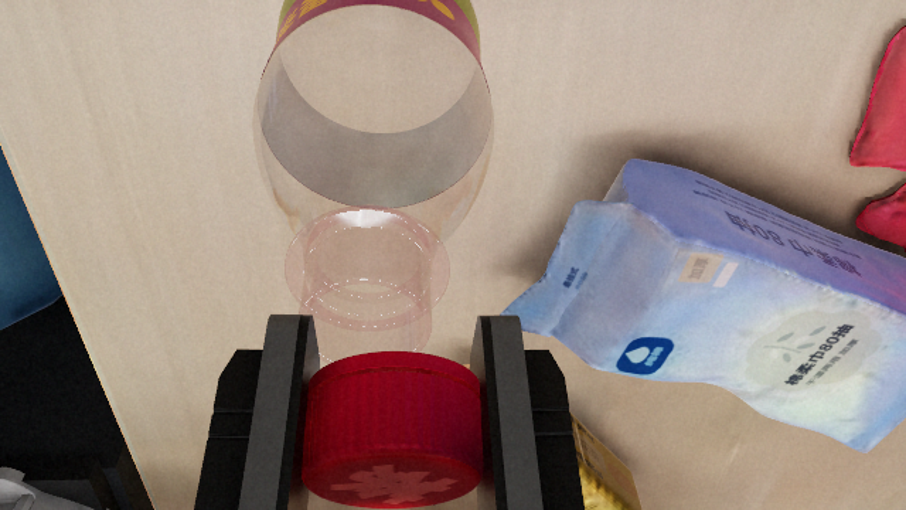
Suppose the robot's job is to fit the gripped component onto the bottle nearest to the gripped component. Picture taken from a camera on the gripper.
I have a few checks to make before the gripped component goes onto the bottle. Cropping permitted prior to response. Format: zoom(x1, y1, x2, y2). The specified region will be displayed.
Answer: zoom(260, 210, 560, 510)
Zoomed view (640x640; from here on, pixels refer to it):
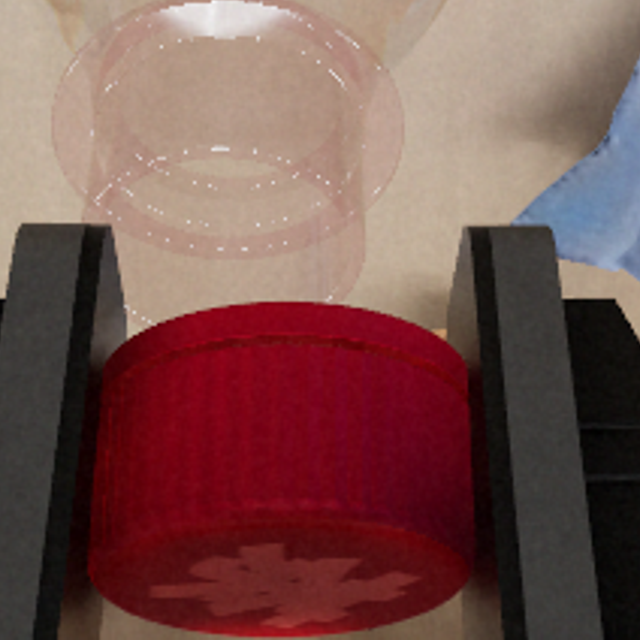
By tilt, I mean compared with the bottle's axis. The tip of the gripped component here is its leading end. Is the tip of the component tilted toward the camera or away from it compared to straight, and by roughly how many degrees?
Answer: Toward the camera, 15°
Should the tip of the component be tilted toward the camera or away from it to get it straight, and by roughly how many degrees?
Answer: Away from the camera, 15°
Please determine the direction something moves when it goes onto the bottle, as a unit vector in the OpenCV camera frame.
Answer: [-0.06, -0.64, 0.76]
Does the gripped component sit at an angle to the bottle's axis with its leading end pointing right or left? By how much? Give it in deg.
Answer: 0°
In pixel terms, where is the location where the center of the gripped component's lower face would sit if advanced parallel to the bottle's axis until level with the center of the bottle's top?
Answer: [286, 256]
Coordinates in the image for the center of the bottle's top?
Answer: [223, 252]
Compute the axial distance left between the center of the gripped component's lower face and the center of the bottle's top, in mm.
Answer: 14.3 mm
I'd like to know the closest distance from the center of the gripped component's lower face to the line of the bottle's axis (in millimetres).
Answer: 5.5 mm
